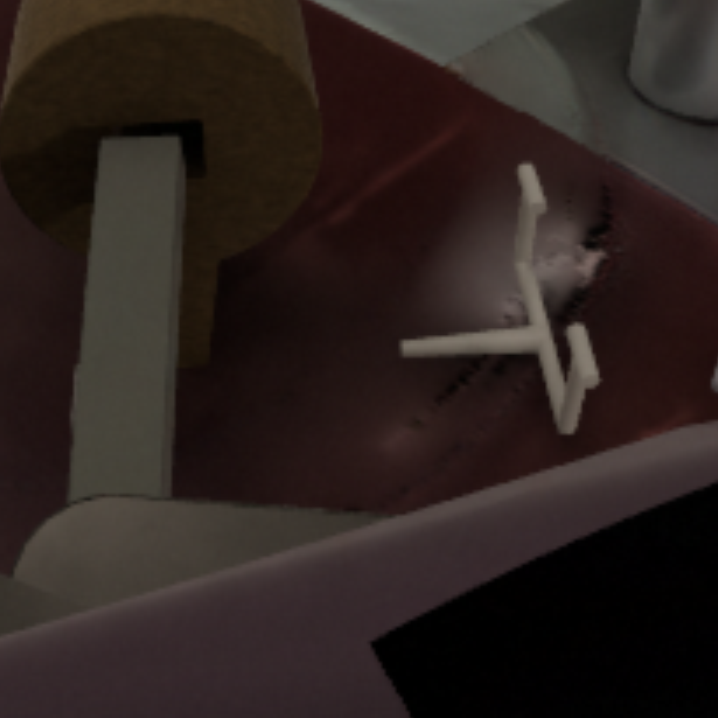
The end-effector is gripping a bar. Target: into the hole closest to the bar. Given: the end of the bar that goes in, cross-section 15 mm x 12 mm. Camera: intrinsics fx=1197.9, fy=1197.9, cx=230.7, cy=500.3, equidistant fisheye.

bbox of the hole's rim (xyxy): [111, 119, 206, 183]
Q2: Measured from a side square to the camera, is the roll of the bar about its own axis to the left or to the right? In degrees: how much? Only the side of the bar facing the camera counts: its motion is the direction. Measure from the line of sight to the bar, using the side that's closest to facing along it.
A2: left, 10°
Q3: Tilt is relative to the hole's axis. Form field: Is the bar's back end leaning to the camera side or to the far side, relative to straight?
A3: The back end leans 14° to the far side.
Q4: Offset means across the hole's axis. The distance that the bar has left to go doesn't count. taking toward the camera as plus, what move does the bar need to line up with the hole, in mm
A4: -3.1 mm
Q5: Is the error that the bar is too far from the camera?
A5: No
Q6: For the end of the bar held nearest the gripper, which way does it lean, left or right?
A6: left
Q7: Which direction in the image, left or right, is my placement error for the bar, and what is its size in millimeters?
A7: Left, 3.0 mm
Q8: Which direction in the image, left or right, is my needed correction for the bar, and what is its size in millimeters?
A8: Right, 3.0 mm
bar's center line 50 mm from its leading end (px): (127, 388)
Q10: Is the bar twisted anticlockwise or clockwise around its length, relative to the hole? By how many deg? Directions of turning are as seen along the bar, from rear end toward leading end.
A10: anticlockwise, 2°
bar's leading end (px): (144, 155)
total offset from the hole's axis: 4.3 mm
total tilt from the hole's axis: 15°
